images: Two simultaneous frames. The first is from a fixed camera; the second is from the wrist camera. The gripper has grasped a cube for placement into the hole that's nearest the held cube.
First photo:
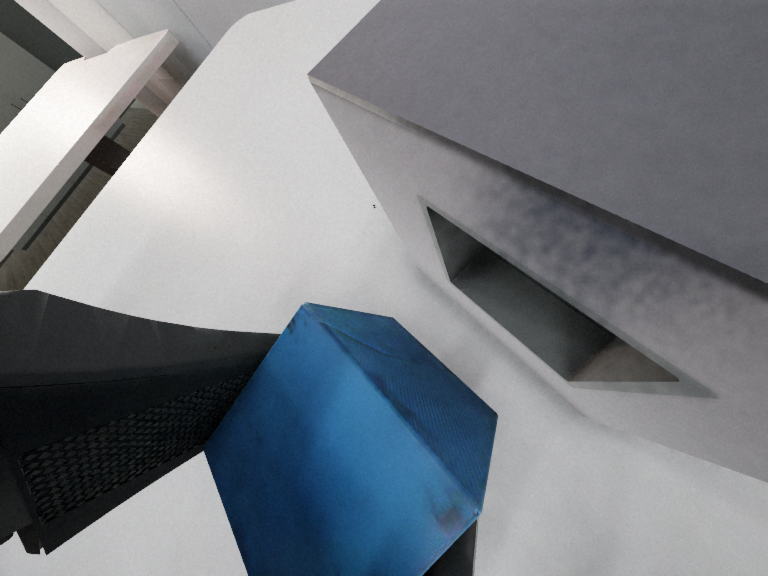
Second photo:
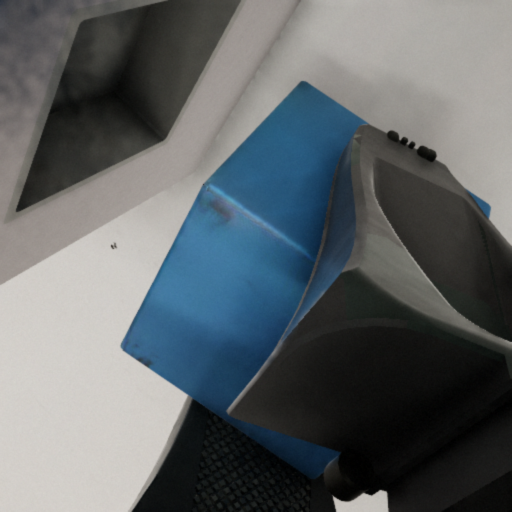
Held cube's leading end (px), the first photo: [415, 366]
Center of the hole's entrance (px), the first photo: [506, 306]
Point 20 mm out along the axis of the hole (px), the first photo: [454, 355]
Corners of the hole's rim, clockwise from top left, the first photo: [425, 204], [685, 382], [567, 381], [450, 282]
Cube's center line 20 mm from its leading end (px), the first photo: [374, 417]
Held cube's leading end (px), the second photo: [211, 210]
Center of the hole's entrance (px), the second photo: [134, 96]
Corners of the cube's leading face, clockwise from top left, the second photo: [302, 77], [217, 226], [117, 349], [201, 183]
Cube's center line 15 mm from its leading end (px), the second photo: [269, 250]
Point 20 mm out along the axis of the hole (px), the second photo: [198, 159]
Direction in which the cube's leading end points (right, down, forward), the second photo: [-0.83, -0.56, 0.00]
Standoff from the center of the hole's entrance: 30 mm
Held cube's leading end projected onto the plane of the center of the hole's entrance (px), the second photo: [116, 115]
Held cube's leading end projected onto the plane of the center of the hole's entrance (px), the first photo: [494, 291]
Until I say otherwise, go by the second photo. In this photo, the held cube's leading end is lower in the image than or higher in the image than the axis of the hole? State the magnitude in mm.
Lower, 6 mm
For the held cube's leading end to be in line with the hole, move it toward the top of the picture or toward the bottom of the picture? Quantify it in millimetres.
Up, 6 mm
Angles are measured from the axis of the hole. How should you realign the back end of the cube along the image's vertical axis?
Tilt it down
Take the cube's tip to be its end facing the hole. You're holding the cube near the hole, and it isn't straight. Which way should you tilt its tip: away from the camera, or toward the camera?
away
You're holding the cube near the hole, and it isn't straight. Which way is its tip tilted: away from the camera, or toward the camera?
toward
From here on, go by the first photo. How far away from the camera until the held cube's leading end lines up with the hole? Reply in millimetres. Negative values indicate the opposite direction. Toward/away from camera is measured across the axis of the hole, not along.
3
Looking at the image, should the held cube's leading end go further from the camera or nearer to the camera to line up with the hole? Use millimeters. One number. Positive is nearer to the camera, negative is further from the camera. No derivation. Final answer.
-3
